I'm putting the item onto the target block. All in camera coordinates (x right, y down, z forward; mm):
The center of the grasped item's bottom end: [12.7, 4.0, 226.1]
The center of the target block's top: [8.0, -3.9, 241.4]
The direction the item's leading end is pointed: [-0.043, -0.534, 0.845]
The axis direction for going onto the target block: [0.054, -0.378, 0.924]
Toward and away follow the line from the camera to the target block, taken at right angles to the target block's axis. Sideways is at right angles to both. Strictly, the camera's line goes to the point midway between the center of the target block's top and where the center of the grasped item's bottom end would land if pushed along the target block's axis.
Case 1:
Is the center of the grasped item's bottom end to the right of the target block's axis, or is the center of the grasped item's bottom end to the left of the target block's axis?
right

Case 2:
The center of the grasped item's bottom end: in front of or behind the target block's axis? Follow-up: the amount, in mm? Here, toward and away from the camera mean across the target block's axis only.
1 mm behind

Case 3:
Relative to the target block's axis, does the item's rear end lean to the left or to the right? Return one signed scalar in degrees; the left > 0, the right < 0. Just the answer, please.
-6

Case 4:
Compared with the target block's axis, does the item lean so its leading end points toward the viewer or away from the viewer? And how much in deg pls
10 degrees toward
